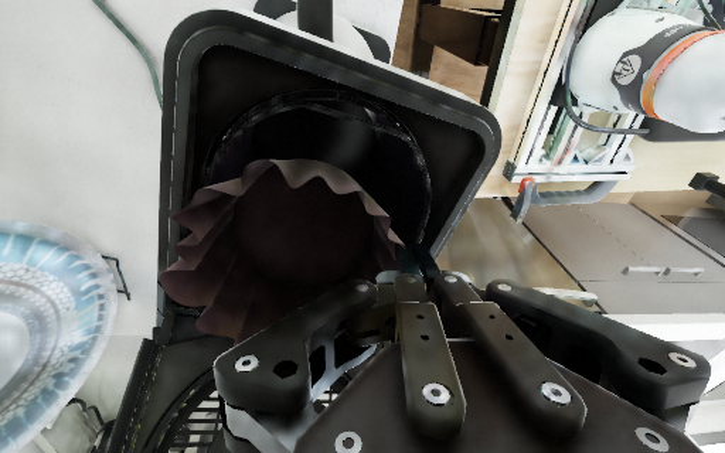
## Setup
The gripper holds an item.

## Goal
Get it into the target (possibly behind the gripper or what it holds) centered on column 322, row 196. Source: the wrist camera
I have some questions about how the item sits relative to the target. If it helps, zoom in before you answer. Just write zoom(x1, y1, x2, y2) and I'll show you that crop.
zoom(80, 30, 500, 450)
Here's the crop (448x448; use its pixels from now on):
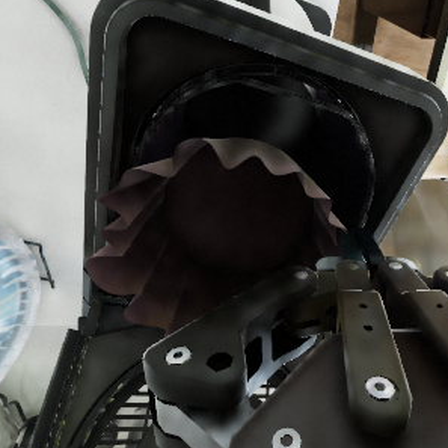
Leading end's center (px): (240, 211)
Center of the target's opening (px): (258, 177)
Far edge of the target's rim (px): (260, 257)
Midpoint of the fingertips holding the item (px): (350, 246)
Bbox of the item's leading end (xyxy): [162, 137, 313, 273]
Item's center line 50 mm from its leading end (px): (235, 253)
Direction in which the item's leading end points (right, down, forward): [-0.11, -0.41, 0.91]
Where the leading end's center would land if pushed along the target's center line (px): (240, 200)
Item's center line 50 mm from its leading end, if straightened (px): (240, 271)
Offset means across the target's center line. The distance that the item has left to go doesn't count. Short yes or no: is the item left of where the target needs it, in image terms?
Yes
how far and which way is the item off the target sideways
12 mm left
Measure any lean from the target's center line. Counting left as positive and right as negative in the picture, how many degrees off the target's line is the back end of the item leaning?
2°
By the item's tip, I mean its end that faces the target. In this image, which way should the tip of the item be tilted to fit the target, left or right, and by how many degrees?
Left, 2 degrees
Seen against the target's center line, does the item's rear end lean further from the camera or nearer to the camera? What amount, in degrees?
Nearer, 13°
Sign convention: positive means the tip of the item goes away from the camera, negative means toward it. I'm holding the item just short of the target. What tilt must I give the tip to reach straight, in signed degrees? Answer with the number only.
-13
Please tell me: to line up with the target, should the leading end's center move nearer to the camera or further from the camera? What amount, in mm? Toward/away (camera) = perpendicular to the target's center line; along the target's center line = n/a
Nearer, 17 mm
